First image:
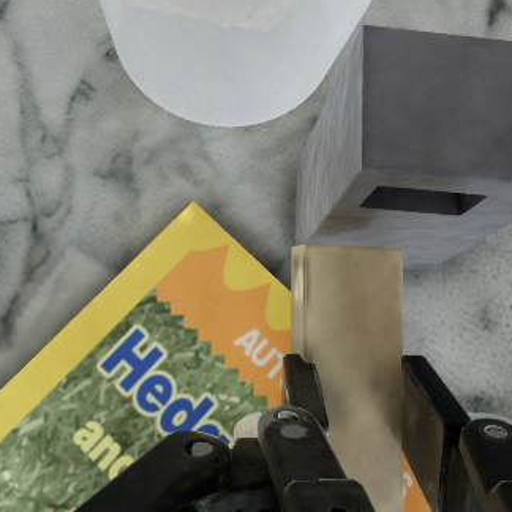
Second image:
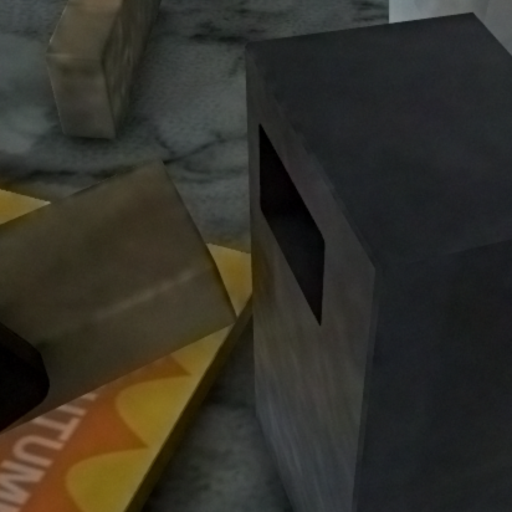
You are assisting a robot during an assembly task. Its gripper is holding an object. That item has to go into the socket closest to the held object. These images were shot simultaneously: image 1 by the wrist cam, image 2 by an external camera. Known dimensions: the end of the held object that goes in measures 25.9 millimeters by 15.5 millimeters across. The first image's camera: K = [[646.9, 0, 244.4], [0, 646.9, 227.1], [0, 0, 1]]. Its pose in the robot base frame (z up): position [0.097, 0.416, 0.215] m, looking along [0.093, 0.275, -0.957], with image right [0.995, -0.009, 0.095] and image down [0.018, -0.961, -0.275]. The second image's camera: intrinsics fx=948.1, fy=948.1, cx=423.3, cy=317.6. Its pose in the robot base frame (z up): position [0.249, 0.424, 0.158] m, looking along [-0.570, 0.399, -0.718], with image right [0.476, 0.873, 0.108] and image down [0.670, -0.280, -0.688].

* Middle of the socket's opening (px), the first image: [421, 201]
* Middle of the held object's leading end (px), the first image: [345, 246]
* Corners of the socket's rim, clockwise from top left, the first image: [377, 185], [489, 195], [460, 216], [358, 207]
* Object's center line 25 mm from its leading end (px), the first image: [343, 344]
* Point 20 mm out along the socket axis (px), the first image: [422, 281]
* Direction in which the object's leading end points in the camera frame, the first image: [0.02, -1.00, 0.05]
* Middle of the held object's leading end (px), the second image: [199, 238]
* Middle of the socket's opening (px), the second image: [289, 223]
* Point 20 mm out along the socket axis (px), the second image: [145, 252]
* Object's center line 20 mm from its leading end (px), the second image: [77, 291]
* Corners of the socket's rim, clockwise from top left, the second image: [258, 119], [325, 240], [321, 329], [260, 208]
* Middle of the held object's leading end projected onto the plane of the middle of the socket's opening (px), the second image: [256, 226]
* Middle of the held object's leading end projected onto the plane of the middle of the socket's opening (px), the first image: [345, 212]
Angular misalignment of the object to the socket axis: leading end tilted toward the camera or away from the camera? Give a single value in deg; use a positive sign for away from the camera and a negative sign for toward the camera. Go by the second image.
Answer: -7
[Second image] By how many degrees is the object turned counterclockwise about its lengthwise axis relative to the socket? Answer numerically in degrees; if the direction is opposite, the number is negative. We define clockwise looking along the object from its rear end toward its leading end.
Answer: -4
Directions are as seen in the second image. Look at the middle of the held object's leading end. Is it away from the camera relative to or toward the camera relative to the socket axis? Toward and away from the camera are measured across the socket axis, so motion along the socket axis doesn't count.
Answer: Away
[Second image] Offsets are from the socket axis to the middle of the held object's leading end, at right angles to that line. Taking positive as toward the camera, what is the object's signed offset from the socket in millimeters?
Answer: -20.6 mm
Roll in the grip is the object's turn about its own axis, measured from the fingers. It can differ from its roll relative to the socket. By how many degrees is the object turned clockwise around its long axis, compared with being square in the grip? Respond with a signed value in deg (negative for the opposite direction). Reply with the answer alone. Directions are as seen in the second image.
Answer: 8
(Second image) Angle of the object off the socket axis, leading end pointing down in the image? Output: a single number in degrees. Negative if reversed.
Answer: -12
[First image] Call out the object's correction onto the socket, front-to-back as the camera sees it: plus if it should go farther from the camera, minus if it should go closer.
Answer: -8.4 mm
